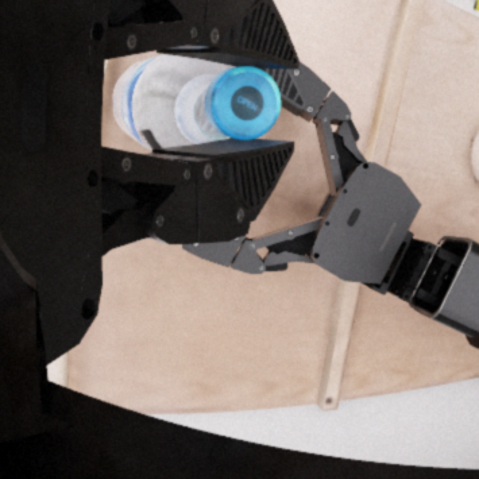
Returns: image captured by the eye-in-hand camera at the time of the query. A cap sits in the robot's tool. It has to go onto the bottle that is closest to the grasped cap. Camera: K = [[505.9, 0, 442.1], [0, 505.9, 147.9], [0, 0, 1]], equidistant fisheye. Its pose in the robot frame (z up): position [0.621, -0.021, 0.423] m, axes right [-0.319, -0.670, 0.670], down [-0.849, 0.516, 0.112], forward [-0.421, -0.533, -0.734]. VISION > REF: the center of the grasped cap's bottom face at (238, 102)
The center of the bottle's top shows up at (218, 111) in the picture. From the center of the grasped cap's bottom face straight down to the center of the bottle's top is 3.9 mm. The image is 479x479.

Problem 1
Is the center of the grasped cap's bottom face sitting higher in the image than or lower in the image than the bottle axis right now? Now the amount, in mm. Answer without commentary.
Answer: higher, 5.3 mm
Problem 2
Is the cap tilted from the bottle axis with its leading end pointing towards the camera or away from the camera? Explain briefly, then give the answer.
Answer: If it were straight, the cap would be seen about 19° from end-on
It's seen about 13° from end-on
Its rear end leans 19 - 13 = 6° towards the camera, so its leading end points away from the camera
Answer: away
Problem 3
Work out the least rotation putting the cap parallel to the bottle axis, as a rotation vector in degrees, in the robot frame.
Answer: [5, -4, 0]
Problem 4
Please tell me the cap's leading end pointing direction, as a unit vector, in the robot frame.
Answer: [-0.07, -0.09, -0.99]
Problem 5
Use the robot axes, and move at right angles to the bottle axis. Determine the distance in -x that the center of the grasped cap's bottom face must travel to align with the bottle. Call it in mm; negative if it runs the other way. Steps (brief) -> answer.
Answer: Move down in the image ≈ 5.3 mm, along [-0.81, 0.59, 0.00]
Move away from the camera ≈ -7.4 mm, along [-0.59, -0.81, 0.00]
x: 5.3 × -0.81 + -7.4 × -0.59 = 0.1 mm
Answer: -0.1
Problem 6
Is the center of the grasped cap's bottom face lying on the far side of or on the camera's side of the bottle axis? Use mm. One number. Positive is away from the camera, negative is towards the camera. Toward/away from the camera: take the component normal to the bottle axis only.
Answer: 7.4
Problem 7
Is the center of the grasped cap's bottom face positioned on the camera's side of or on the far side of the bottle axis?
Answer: far side
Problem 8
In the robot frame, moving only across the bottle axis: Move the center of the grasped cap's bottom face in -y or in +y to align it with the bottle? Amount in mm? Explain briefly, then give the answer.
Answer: Move down in the image ≈ 5.3 mm, along [-0.81, 0.59, 0.00]
Move away from the camera ≈ -7.4 mm, along [-0.59, -0.81, 0.00]
y: 5.3 × 0.59 + -7.4 × -0.81 = 9.1 mm
Answer: +y, 9.1 mm
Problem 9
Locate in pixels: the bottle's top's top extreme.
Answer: (222, 83)
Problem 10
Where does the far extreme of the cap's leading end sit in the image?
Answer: (271, 107)
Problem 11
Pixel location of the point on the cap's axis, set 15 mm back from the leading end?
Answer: (246, 103)
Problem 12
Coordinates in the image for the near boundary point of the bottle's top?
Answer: (191, 108)
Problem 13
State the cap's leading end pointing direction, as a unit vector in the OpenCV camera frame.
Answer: [-0.58, -0.10, 0.81]
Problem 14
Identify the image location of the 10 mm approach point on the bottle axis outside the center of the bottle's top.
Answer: (225, 113)
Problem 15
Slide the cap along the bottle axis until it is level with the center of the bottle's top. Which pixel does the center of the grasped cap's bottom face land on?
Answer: (235, 102)
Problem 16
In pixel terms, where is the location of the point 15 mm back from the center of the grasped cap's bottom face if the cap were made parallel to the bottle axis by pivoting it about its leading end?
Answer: (250, 103)
